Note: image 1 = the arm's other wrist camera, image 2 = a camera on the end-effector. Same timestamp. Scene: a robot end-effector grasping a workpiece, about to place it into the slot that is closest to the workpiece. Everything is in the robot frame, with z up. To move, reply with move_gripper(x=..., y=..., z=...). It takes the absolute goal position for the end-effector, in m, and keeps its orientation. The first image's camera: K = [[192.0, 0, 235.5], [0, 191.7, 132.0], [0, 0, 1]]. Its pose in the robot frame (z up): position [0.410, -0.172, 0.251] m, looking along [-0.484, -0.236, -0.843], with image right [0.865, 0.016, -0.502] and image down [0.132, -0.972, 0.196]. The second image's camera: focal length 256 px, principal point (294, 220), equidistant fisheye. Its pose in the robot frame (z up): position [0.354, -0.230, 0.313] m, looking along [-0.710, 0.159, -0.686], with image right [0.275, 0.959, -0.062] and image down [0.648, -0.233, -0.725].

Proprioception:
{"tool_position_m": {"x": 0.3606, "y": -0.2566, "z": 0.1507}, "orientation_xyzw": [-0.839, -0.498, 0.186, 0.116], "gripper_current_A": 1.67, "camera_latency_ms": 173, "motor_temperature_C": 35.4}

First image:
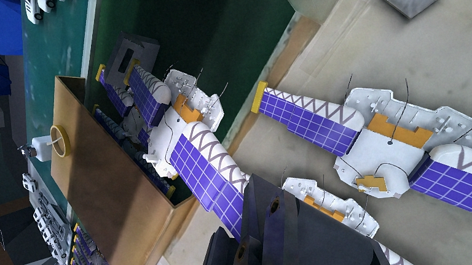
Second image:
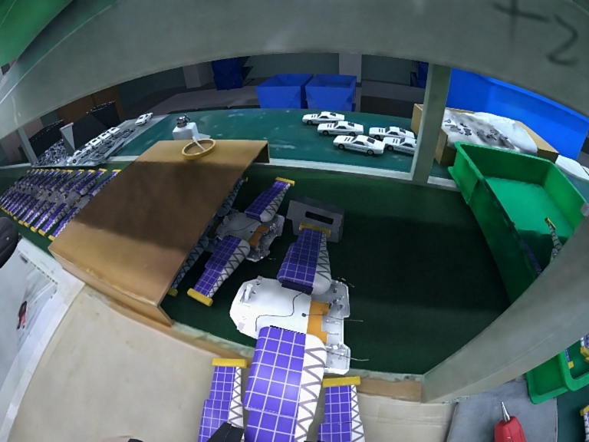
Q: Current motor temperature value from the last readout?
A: 35.4 C
